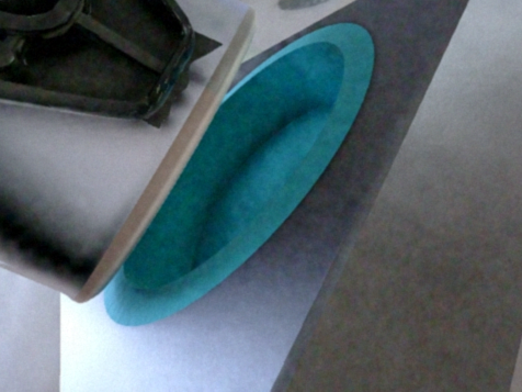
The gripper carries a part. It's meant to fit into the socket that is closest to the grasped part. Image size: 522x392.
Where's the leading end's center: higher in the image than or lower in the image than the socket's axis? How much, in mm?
7 mm lower
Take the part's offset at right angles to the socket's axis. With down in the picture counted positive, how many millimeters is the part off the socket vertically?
7 mm
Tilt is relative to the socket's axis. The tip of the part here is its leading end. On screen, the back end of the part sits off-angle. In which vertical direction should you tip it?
Up
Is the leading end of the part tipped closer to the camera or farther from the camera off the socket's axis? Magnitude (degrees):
7 degrees closer
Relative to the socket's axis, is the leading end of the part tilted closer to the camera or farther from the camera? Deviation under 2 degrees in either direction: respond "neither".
Closer
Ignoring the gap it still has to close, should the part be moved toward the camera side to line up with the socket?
No
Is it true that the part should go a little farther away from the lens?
Yes
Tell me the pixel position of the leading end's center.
(177, 146)
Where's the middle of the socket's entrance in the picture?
(223, 146)
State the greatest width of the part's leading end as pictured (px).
337
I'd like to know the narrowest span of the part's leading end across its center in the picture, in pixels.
26
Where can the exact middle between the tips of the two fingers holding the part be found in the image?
(155, 109)
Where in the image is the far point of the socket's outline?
(197, 129)
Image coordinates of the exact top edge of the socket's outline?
(312, 43)
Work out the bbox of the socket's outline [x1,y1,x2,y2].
[123, 41, 344, 289]
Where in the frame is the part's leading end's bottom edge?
(96, 282)
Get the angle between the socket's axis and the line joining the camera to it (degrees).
73
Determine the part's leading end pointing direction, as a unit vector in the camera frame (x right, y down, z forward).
[0.83, 0.50, 0.23]
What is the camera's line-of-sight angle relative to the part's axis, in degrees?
86
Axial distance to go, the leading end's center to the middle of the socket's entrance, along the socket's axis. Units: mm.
10 mm
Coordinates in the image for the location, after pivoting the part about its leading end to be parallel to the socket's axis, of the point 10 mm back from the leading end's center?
(143, 118)
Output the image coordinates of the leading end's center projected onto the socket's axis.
(195, 122)
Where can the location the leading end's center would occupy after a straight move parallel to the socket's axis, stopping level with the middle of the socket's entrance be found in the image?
(207, 171)
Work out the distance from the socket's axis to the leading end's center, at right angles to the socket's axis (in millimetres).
8
